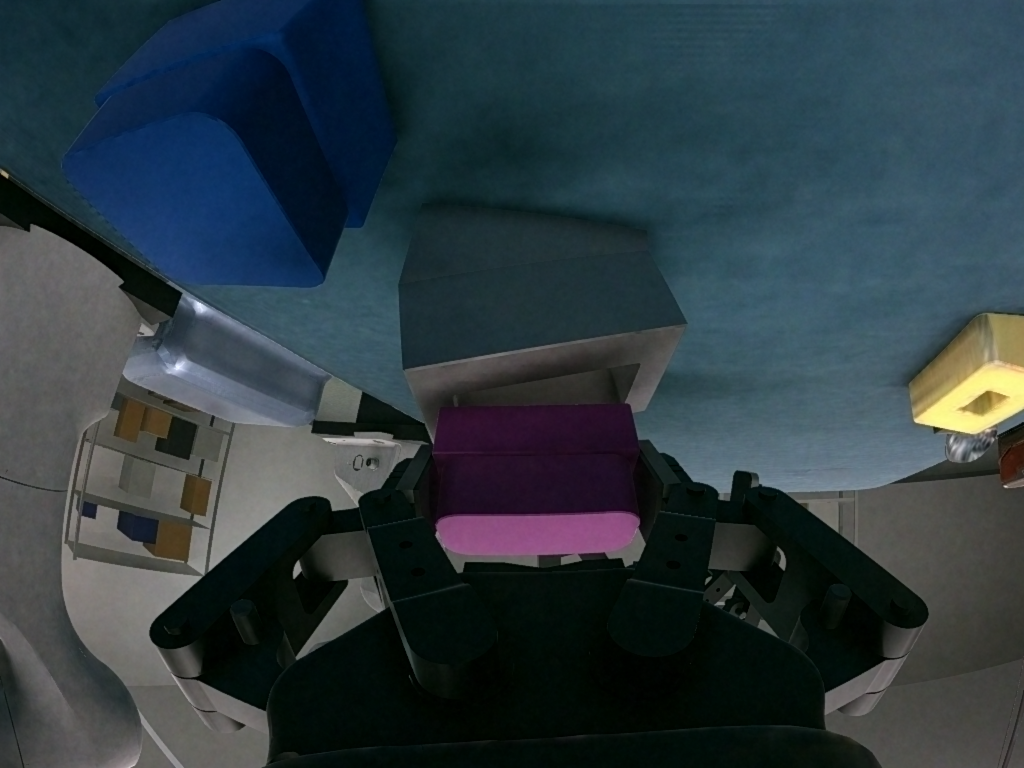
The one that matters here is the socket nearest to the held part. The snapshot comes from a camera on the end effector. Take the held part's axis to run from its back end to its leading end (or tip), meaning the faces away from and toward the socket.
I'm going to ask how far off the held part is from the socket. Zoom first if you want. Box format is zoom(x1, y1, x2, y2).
zoom(370, 130, 770, 530)
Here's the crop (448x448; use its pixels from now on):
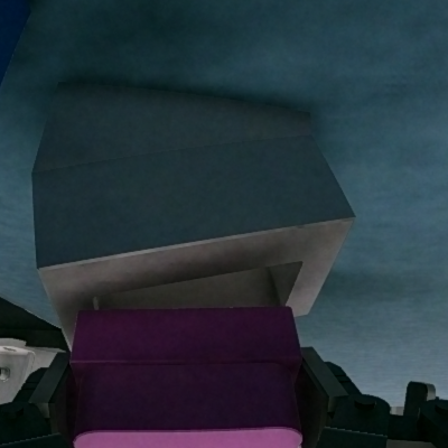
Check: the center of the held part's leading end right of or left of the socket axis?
Left
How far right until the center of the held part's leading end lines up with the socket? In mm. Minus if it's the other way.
7
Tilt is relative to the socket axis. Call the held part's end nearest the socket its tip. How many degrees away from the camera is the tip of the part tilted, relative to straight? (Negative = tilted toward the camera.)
16°
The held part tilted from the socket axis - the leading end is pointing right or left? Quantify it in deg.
Right, 9°
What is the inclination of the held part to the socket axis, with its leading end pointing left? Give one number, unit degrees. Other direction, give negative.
-9
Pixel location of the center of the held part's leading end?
[184, 341]
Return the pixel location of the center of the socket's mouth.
[198, 305]
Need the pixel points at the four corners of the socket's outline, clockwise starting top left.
[91, 297], [304, 260], [282, 311], [104, 344]
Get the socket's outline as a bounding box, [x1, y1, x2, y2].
[91, 260, 304, 344]
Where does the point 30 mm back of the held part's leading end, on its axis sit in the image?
[187, 427]
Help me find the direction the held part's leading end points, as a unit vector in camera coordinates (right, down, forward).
[0.01, -0.71, 0.71]
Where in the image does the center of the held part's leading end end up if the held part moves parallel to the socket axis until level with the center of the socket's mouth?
[177, 312]
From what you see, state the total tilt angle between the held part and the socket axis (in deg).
18°
